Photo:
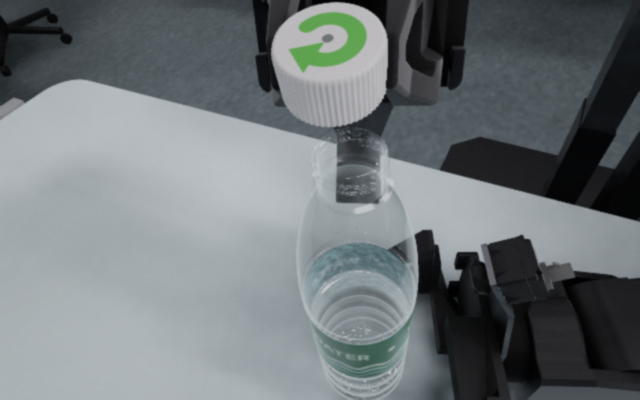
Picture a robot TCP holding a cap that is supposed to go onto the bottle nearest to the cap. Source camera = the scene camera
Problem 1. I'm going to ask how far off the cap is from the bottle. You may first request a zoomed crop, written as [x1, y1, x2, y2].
[190, 0, 490, 300]
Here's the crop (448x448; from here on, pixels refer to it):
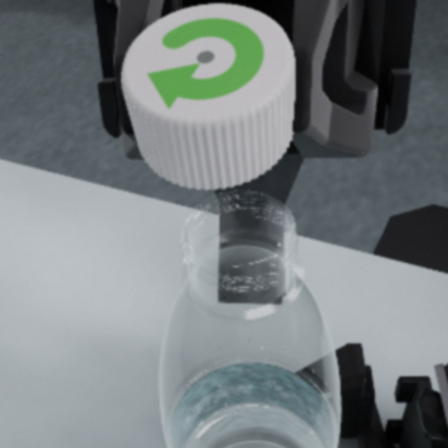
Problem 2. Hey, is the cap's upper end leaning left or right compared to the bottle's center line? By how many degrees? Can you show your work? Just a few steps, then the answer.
Bottom at (214, 126)
10 mm back along its center line: (209, 88)
If it were straight, that would be at (210, 80)
The difference has a component of 1.6 px left
At about 5.38 px/mm, that's 1.6 / 5.38 = 0.3 mm
Its upper end leans asin(0.3 / 10) = 2° that way, so its bottom points right
Final answer: Left, 2 degrees
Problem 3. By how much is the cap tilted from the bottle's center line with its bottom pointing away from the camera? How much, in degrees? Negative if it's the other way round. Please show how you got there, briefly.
If it were straight, the cap would be seen about 56° from end-on
It's seen about 44° from end-on
Its upper end leans 56 - 44 = 12° toward the camera, so its bottom points away from the camera
Final answer: 12
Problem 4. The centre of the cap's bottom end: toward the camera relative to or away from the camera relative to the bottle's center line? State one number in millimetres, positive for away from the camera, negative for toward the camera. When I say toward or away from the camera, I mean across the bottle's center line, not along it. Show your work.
Bottom at (214, 126), bottle at (238, 226)
Gap along the axis ≈ 30.8 mm
Pushed straight on, it lands at (224, 238)
Its miss has a component of 10.9 px toward the camera
Scale that way ≈ 2.88 px/mm
Offset = 10.9 / 2.88 = 3.8 mm
Final answer: -3.8
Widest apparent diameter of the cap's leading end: 158 px
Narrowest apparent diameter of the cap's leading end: 118 px
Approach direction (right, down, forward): [0.10, 0.64, 0.76]
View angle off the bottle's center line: 47 degrees
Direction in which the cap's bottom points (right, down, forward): [0.13, 0.46, 0.88]
